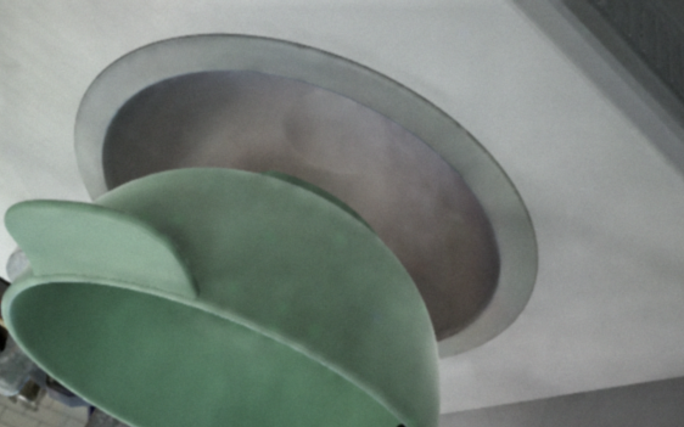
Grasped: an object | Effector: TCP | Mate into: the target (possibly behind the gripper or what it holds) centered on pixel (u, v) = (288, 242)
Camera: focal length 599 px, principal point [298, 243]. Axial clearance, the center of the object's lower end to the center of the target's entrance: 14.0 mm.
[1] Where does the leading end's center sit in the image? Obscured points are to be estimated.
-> [279, 246]

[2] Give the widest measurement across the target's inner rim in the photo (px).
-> 420

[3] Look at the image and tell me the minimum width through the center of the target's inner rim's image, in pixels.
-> 240

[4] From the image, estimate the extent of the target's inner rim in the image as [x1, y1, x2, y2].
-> [103, 72, 498, 349]

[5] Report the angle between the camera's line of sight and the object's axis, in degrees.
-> 57.8

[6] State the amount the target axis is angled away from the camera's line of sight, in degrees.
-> 56.1

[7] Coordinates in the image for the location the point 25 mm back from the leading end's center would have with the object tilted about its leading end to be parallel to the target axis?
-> [250, 311]

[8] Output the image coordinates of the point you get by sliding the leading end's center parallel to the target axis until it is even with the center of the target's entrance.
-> [293, 214]

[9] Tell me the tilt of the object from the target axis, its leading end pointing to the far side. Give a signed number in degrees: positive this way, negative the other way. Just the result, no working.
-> -1.0

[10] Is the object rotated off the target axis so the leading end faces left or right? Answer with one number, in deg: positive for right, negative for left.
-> -1.1

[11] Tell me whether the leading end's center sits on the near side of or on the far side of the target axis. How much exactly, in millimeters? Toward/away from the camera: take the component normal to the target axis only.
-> 16 mm to the near side

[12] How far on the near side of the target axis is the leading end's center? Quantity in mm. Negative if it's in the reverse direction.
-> +16
